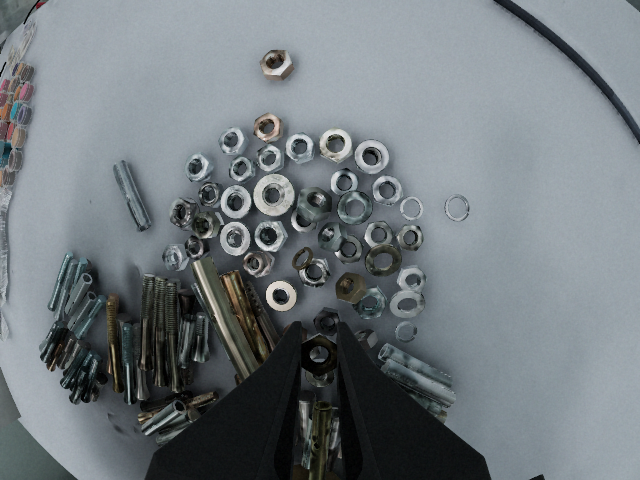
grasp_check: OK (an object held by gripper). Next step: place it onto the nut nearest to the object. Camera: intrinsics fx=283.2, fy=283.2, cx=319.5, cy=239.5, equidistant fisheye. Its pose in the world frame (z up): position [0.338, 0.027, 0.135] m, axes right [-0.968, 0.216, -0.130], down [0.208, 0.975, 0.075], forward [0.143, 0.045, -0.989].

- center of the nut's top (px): (327, 323)

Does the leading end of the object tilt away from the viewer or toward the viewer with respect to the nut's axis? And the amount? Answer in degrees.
away, 19.3°

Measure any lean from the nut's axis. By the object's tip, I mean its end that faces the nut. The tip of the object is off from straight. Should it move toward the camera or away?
toward

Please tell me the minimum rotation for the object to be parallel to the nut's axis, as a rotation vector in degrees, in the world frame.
[-15, 12, 0]

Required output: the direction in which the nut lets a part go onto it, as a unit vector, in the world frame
[0.00, 0.00, -1.00]
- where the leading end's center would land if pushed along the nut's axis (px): (325, 330)

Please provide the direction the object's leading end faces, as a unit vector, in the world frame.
[0.21, 0.26, -0.94]
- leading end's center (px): (318, 353)
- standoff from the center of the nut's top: 24.4 mm
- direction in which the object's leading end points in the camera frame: [-0.02, 0.23, 0.97]
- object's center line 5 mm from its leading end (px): (319, 355)
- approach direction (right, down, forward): [0.13, -0.07, 0.99]

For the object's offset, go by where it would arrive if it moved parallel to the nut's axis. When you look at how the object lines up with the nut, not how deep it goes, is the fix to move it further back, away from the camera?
No

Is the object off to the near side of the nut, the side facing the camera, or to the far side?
far

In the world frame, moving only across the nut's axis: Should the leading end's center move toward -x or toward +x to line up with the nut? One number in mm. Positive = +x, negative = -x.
-1.6
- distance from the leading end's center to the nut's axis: 3.7 mm
